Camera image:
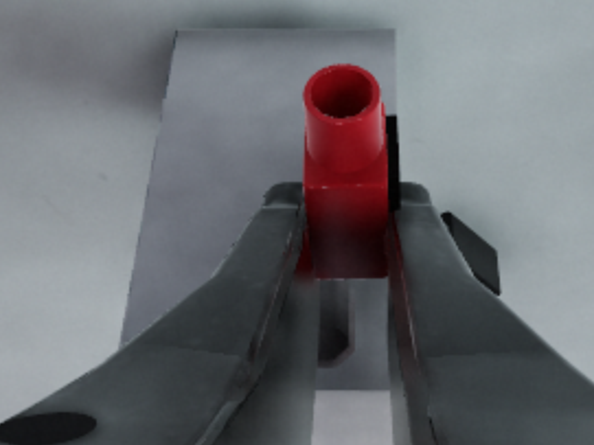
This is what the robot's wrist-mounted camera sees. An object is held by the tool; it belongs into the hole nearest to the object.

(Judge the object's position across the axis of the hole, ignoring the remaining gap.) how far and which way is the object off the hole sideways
8.4 mm right
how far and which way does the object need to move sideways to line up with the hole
8.4 mm left
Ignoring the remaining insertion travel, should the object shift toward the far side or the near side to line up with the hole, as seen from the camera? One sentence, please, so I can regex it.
It should shift toward the near side.
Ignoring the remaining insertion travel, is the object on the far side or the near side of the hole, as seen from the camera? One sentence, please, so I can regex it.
It is on the far side.
